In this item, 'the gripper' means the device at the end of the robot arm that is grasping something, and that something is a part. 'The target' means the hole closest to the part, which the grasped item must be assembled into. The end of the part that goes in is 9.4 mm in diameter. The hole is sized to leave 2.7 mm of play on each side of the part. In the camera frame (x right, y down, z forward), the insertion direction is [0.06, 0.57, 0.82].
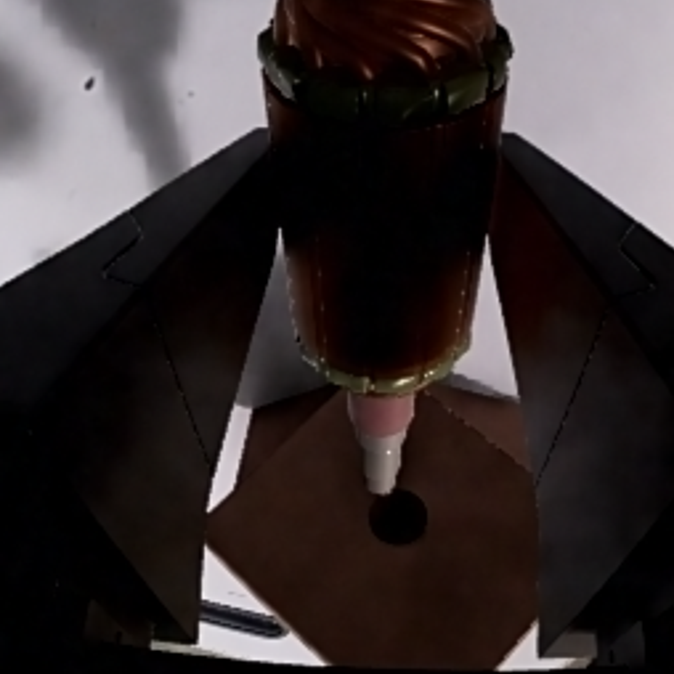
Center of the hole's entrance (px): (398, 516)
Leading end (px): (379, 481)
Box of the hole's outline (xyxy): [368, 489, 427, 544]
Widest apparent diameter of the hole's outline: 59 px
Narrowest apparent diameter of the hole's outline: 55 px
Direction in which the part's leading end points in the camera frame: [0.04, 0.65, 0.76]
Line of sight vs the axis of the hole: 18.3 degrees
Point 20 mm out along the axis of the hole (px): (398, 488)
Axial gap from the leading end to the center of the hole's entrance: 3.2 mm
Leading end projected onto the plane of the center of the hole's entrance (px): (379, 485)

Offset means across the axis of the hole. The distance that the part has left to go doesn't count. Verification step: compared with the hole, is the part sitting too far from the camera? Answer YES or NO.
YES

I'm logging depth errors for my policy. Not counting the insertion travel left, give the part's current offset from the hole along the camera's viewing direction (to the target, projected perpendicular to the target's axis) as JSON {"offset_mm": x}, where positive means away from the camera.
{"offset_mm": 8.4}

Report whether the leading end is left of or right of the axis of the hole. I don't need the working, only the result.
Left

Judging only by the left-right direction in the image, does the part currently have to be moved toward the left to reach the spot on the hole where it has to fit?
No

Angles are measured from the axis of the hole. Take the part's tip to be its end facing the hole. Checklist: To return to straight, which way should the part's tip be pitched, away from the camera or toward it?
The tip should be pitched 5.8° away from the camera.

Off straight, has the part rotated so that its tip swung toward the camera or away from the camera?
Toward the camera

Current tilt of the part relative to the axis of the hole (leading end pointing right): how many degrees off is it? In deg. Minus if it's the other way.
-1.4
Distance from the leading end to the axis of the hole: 9.6 mm
